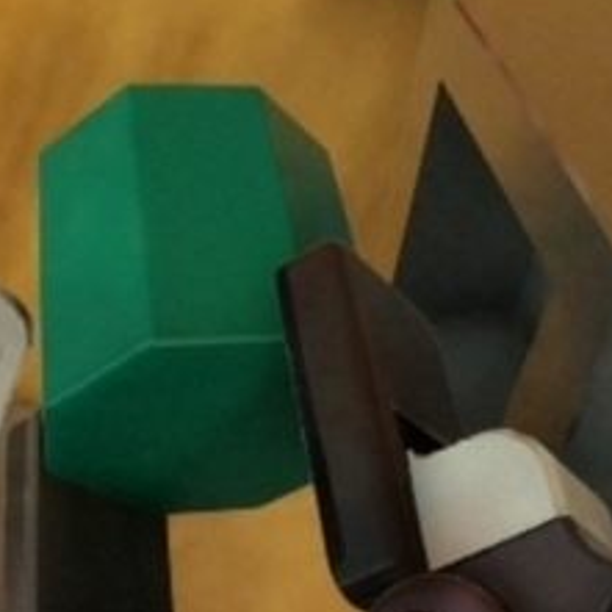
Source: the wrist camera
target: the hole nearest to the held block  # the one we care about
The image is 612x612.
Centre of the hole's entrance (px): (450, 303)
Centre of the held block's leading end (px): (345, 299)
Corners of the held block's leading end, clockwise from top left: (330, 139), (400, 385), (360, 469), (303, 234)
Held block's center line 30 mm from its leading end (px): (100, 305)
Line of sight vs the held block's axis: 72.7 degrees
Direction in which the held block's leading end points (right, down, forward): [0.97, -0.02, 0.24]
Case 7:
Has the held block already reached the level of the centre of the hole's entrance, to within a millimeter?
No
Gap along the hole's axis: 13.1 mm
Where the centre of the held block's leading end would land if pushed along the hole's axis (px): (444, 298)
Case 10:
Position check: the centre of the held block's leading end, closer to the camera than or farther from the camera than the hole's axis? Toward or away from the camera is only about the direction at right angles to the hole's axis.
Farther
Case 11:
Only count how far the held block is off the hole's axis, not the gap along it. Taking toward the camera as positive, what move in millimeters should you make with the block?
2.0 mm
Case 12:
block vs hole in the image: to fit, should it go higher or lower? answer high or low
low
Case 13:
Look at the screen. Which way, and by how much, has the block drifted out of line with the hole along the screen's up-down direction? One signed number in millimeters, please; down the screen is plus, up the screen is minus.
-0.6 mm
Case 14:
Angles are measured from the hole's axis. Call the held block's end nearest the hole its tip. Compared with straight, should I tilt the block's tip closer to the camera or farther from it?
Closer to the camera.
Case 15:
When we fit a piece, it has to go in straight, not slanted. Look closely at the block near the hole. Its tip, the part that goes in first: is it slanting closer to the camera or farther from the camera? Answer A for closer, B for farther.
B
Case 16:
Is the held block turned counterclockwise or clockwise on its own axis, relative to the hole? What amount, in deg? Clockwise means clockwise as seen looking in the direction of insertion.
Clockwise, 11.0 degrees
